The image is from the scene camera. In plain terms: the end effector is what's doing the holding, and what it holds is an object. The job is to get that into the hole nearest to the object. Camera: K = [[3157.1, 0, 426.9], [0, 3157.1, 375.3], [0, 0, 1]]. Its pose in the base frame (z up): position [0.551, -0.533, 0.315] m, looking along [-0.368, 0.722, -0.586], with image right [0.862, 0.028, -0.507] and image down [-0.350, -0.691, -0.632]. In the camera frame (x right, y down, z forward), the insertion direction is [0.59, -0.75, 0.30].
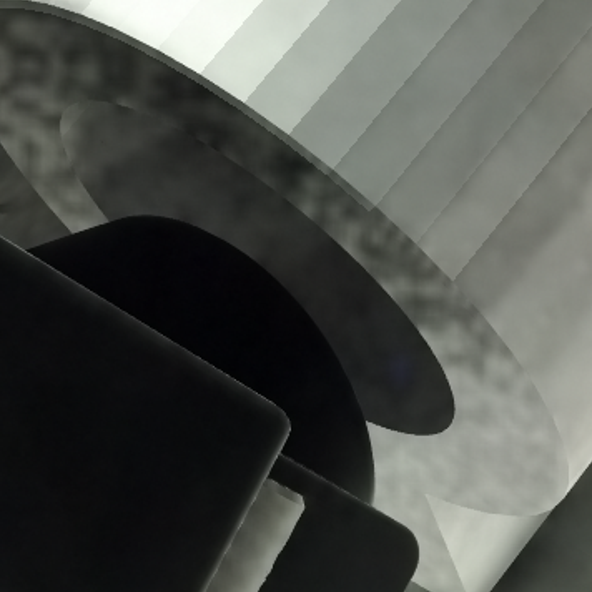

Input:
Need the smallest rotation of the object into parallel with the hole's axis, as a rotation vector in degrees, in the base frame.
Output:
[16, -14, -10]
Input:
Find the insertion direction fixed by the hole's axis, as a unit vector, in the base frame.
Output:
[0.66, 0.75, 0.00]
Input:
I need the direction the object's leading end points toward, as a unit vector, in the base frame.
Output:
[0.49, 0.79, -0.36]
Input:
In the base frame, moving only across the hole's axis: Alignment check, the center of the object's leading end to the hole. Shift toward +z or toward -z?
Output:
+z
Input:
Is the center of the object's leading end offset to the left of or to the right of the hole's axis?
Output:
Right
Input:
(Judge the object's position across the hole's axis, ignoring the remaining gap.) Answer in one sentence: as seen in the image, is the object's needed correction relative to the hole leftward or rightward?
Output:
Its needed correction is leftward.
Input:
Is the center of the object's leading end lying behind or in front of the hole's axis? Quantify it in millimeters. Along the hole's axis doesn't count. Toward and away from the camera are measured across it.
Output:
Behind, 0.9 mm
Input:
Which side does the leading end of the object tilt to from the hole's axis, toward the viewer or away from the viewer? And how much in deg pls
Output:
Away, 20.3°
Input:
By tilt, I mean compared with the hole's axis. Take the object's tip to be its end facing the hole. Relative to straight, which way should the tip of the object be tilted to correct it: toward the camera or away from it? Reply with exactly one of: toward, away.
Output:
toward
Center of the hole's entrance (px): x=255, y=272
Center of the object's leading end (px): x=223, y=393
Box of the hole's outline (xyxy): [60, 100, 454, 434]
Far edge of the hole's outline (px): x=214, y=325
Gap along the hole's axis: 13.3 mm
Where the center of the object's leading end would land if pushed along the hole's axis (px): x=293, y=307
